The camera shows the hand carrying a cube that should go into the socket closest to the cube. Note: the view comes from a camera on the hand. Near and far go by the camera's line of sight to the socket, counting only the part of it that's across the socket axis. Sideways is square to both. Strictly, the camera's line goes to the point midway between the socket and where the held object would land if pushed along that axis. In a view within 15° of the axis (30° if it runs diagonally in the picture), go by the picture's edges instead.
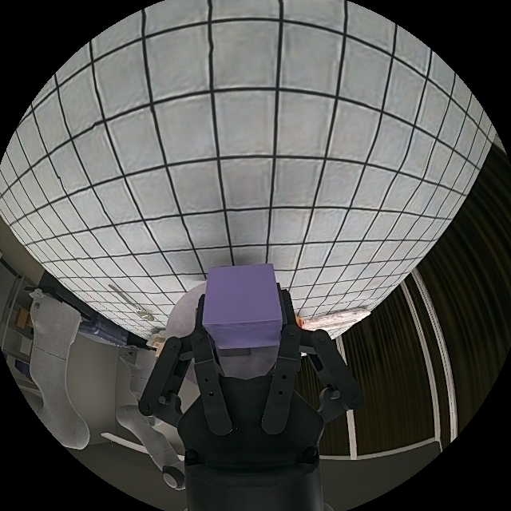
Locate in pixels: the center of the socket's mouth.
(221, 331)

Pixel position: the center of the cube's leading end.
(248, 323)

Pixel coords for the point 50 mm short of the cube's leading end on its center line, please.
(242, 289)

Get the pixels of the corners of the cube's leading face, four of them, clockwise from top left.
(220, 302), (273, 298), (280, 345), (218, 349)

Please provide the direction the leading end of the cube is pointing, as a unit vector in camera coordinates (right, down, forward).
[0.05, 0.73, 0.69]

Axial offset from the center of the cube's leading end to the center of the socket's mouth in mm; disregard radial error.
Can't tell exactly at this size: roughly 3 to 22 mm. A closer look would help.

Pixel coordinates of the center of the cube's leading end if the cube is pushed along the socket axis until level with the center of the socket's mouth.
(248, 327)

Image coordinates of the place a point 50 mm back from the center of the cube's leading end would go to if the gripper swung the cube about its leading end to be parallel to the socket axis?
(244, 299)

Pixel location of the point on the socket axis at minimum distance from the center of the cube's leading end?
(218, 327)

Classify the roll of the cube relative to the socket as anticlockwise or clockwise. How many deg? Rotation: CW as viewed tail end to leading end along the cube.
0°

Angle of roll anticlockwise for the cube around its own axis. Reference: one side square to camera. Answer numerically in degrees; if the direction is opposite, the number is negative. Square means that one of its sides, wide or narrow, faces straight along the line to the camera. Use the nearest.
-7

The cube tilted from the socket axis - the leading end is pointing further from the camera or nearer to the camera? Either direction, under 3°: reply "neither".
Nearer

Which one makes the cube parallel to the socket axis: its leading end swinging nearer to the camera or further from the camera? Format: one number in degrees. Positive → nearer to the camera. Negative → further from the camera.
-9

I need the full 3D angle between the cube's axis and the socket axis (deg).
9°
